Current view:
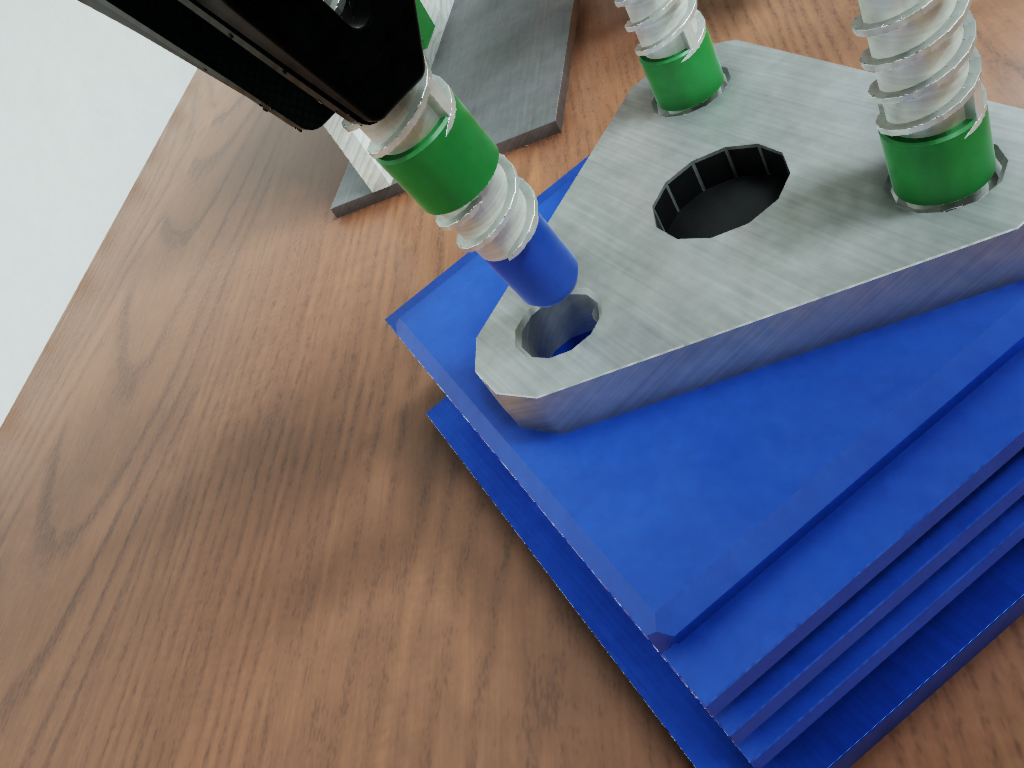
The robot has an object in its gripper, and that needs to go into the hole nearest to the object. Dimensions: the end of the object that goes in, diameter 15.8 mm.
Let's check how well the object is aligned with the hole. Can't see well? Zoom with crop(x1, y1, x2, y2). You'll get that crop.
crop(370, 0, 780, 410)
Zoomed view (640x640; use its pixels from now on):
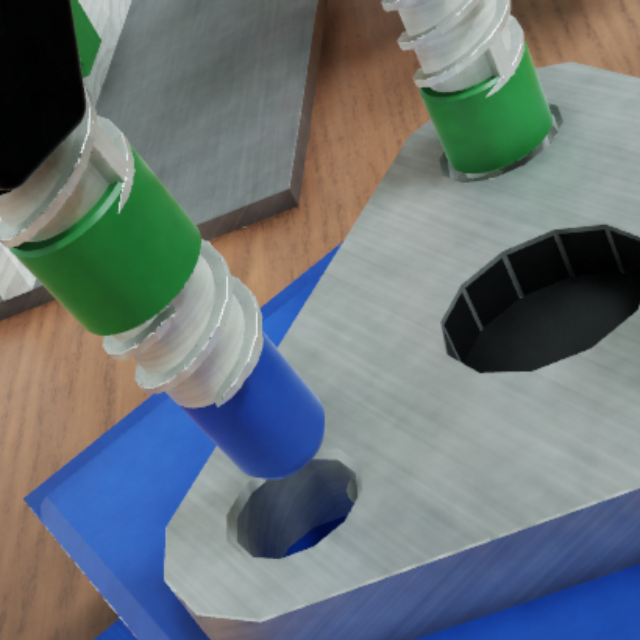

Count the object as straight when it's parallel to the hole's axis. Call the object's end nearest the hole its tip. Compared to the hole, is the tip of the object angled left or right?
Right.

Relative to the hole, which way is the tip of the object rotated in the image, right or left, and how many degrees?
Right, 8 degrees

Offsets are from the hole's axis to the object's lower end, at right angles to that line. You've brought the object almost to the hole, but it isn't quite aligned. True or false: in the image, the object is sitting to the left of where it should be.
False

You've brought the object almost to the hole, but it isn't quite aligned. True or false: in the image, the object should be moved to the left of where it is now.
True

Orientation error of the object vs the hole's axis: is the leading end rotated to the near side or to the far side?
Far side

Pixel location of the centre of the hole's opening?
(292, 502)

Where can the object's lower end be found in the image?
(288, 445)

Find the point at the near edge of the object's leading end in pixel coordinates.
(305, 471)

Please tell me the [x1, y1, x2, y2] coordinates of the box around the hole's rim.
[229, 451, 358, 557]

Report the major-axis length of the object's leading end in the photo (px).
94 px

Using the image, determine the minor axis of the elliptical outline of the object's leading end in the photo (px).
60 px

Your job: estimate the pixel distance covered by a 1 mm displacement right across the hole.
6.4

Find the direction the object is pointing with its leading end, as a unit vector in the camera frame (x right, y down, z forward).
[0.54, 0.50, 0.68]

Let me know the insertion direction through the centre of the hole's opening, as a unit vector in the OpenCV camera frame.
[0.46, 0.63, 0.63]

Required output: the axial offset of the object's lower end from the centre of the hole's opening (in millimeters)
10.0 mm

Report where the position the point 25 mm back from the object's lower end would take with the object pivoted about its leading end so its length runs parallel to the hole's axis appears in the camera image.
(211, 320)

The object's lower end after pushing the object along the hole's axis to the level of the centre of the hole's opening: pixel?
(316, 490)

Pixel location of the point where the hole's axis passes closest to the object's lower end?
(264, 458)
